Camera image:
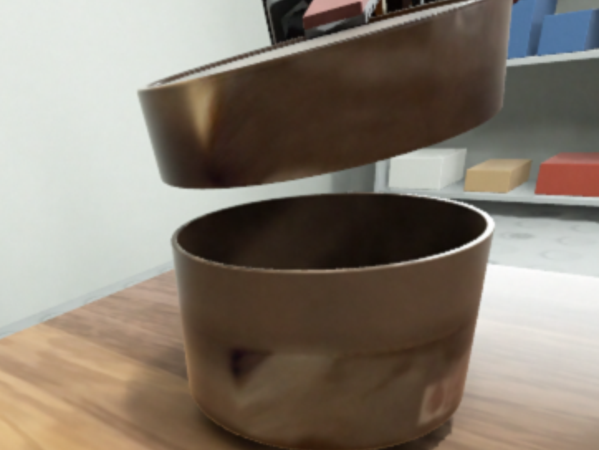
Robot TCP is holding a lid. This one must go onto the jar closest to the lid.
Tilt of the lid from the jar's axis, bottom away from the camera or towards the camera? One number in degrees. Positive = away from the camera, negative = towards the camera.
+4
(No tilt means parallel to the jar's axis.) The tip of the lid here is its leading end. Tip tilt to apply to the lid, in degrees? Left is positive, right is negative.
+7°
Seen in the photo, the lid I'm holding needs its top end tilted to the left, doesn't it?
No
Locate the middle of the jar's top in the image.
(320, 223)
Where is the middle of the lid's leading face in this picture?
(315, 137)
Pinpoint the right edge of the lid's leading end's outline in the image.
(498, 97)
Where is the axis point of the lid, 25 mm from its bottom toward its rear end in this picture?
(305, 43)
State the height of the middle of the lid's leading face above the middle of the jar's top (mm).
25.4 mm
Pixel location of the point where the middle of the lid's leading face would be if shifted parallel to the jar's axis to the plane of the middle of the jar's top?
(313, 221)
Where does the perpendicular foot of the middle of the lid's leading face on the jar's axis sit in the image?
(322, 137)
